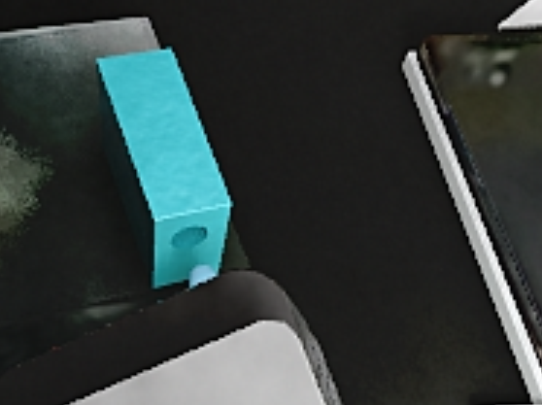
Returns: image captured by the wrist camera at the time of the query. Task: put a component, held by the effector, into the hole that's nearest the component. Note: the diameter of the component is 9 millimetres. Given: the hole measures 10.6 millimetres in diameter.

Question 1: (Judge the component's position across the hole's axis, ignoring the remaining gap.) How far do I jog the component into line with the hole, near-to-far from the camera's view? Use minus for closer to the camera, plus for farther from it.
-3.1 mm
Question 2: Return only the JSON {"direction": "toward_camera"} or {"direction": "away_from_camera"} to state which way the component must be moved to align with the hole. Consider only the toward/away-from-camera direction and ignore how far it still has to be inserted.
{"direction": "toward_camera"}
